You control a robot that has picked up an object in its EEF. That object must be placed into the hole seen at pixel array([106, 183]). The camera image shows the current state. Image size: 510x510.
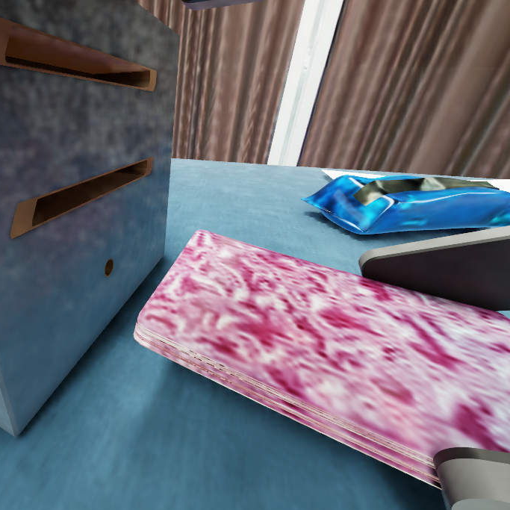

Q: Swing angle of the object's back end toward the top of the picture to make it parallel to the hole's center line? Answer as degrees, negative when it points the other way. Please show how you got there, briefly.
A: Leading end at (171, 268)
50 mm back along its center line: (364, 334)
If it were straight, that would be at (371, 317)
The difference has a component of 18.5 px toward the bottom of the picture
At about 4.08 px/mm, that's 18.5 / 4.08 = 4.5 mm
Its back end leans asin(4.5 / 50) = 5° that way, so its leading end points toward the top of the picture
Answer: 5

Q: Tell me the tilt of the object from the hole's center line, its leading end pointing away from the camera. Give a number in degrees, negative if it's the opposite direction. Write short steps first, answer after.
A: Leading end at (171, 268)
50 mm back along its center line: (364, 334)
If it were straight, that would be at (371, 317)
The difference has a component of 1.7 px further from the camera
At about 1.98 px/mm, that's 1.7 / 1.98 = 0.9 mm
Its back end leans asin(0.9 / 50) = 1° that way, so its leading end points nearer to the camera
Answer: -1

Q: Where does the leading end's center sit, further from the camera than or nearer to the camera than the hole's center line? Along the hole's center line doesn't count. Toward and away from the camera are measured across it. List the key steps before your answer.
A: Leading end at (171, 268), hole at (106, 183)
Gap along the axis ≈ 21.1 mm
Pushed straight in, it lands at (113, 254)
Its miss has a component of 19.2 px further from the camera
Scale that way ≈ 1.48 px/mm
Offset = 19.2 / 1.48 = 13.0 mm
Answer: Further

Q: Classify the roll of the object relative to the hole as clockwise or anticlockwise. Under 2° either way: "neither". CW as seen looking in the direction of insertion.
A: Anticlockwise

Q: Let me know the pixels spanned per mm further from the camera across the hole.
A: 1.8
